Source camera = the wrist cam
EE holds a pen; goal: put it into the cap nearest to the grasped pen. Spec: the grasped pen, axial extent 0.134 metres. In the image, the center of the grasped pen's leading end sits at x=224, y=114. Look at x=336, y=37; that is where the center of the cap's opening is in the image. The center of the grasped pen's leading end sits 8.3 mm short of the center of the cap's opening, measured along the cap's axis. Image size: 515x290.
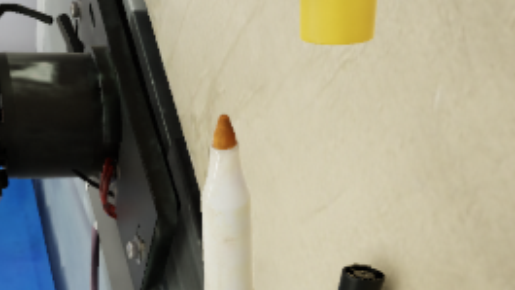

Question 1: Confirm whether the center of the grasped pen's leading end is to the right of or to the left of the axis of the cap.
Left

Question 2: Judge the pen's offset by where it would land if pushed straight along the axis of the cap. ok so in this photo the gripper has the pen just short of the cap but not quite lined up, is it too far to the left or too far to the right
too far to the left

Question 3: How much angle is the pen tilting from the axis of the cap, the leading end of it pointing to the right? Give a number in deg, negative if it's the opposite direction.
1

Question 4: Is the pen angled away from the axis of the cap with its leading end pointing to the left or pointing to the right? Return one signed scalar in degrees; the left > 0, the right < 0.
-1

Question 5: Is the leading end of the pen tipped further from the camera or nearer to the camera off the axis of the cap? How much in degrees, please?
Nearer, 10°

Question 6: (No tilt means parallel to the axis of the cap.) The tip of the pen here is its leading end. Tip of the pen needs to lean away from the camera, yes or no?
Yes

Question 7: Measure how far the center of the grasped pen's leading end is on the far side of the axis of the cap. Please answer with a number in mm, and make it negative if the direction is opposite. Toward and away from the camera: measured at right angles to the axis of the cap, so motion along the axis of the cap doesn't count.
-9

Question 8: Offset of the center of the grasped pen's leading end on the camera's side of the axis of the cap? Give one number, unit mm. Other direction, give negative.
9

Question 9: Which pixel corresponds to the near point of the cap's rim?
x=338, y=44

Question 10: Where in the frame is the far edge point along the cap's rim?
x=334, y=31

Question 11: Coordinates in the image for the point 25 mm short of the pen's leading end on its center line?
x=228, y=258

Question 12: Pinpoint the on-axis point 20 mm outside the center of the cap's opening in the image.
x=331, y=170

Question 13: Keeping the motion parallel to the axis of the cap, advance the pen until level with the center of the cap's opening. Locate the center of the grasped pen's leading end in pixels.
x=221, y=53

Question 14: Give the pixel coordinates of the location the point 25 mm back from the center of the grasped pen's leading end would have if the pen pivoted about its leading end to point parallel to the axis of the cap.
x=230, y=271

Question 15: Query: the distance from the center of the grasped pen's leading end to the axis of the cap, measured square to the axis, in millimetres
19 mm

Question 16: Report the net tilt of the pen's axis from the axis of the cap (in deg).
10°
